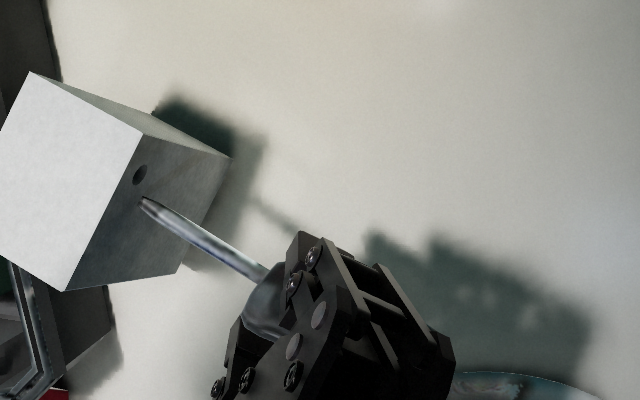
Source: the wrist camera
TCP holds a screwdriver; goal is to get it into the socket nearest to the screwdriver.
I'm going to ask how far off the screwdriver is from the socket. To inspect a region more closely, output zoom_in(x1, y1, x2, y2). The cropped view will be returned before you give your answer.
zoom_in(100, 120, 230, 250)
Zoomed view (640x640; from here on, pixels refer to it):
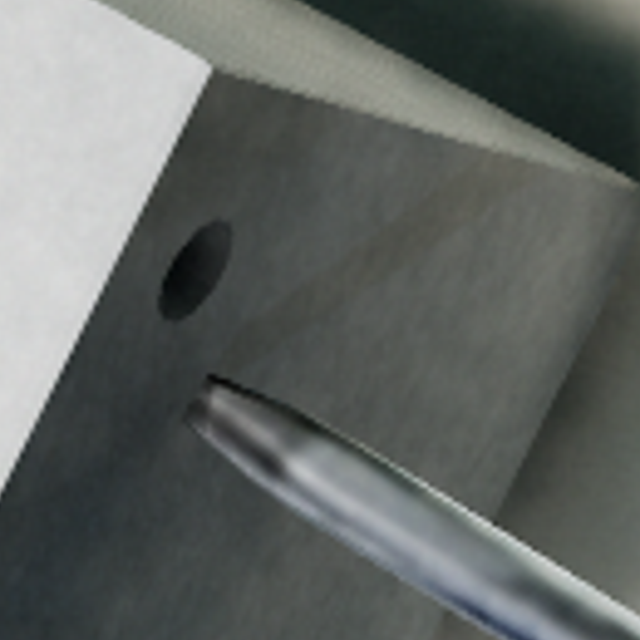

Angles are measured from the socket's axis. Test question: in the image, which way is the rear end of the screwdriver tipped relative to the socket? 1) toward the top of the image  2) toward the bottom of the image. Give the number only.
2

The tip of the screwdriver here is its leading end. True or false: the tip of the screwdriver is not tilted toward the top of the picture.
False

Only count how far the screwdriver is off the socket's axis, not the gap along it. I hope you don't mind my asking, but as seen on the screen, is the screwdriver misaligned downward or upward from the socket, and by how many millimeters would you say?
Downward, 6.0 mm

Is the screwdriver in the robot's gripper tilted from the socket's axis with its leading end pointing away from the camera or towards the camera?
Towards

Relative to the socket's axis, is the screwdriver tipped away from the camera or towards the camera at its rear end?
Away

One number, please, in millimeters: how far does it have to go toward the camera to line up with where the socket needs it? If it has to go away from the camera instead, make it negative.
+6.2 mm

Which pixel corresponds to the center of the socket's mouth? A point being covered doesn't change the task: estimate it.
x=196, y=270

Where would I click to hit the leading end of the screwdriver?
x=196, y=396

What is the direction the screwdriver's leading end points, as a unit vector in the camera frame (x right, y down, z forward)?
[-0.83, -0.55, -0.04]

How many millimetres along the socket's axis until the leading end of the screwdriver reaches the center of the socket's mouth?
1.1 mm

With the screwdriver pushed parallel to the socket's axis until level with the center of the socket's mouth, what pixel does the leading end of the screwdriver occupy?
x=181, y=387

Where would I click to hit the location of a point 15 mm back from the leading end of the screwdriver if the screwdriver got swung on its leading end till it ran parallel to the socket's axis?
x=419, y=522

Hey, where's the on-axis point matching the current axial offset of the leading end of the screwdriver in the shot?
x=212, y=279

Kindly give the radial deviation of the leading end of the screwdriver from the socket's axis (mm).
8.6
